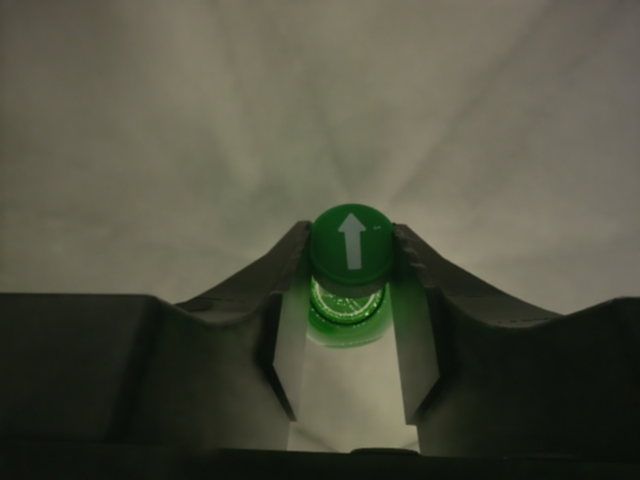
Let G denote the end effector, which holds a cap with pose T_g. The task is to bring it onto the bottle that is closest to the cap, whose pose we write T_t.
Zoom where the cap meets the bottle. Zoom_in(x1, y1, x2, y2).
zoom_in(260, 170, 450, 360)
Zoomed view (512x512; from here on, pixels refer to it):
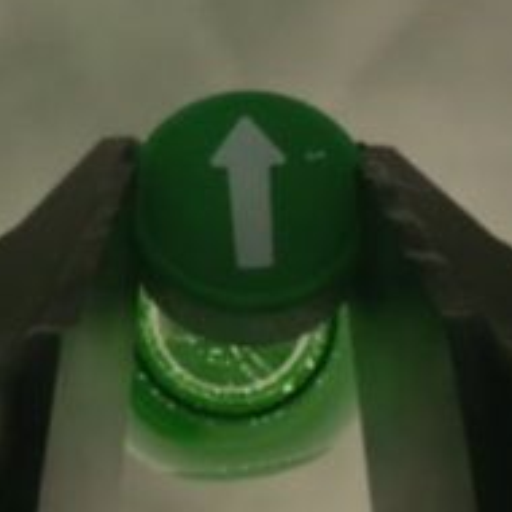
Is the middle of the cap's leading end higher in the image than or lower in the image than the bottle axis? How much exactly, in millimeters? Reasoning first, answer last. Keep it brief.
Leading end at [247, 236], bottle at [231, 308]
Gap along the axis ≈ 8.5 mm
Pushed straight on, it lands at [245, 243]
Its miss has a component of 64.6 px up in the image
Scale that way ≈ 7.47 px/mm
Offset = 64.6 / 7.47 = 8.6 mm
Final answer: Higher, 8.6 mm
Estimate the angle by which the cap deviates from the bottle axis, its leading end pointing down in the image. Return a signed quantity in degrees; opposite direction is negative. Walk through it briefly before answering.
Leading end at [247, 236]
10 mm back along its center line: [249, 201]
If it were straight, that would be at [249, 227]
The difference has a component of 26.6 px up in the image
At about 8.35 px/mm, that's 26.6 / 8.35 = 3.2 mm
Its top leans asin(3.2 / 10) = 19° that way, so its leading end points down in the image
Final answer: 19
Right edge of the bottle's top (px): [326, 308]
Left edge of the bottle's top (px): [138, 308]
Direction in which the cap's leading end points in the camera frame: [0.04, 0.46, 0.89]
